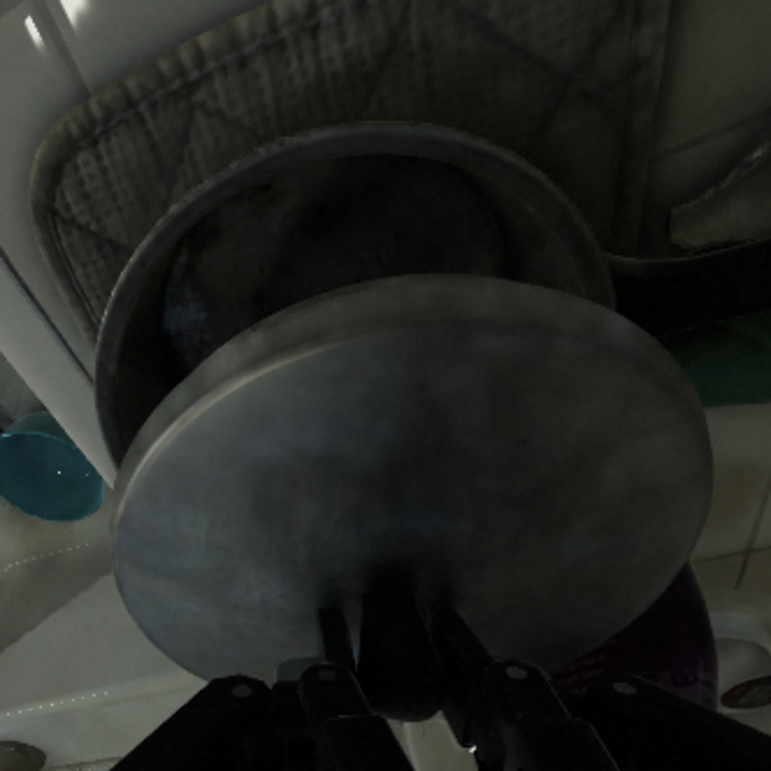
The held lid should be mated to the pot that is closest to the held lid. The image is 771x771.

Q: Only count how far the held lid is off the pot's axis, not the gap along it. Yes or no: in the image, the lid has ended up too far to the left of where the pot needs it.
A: No
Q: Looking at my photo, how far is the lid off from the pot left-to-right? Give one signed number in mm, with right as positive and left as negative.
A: +6.6 mm
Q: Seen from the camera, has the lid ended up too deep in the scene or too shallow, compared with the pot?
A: Too deep
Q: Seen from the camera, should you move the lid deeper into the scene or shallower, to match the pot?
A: Shallower
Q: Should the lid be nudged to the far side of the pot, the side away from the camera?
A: No
